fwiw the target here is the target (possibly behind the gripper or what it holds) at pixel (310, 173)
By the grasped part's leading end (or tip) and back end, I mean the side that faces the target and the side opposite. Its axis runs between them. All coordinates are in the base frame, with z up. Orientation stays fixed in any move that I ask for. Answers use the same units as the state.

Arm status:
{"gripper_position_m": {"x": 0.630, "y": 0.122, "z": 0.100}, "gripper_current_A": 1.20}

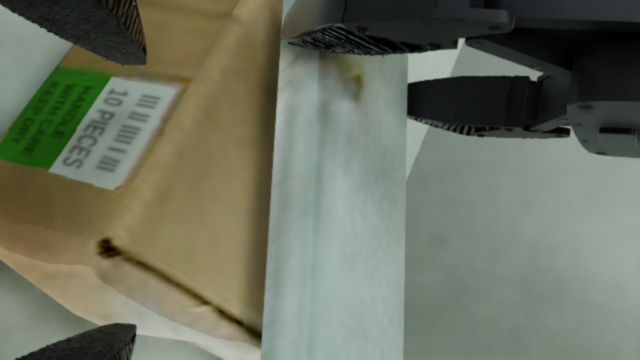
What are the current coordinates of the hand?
{"x": 0.630, "y": 0.122, "z": 0.100}
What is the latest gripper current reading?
1.20 A
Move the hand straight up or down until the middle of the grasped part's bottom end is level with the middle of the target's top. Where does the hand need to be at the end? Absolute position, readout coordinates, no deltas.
{"x": 0.630, "y": 0.122, "z": 0.077}
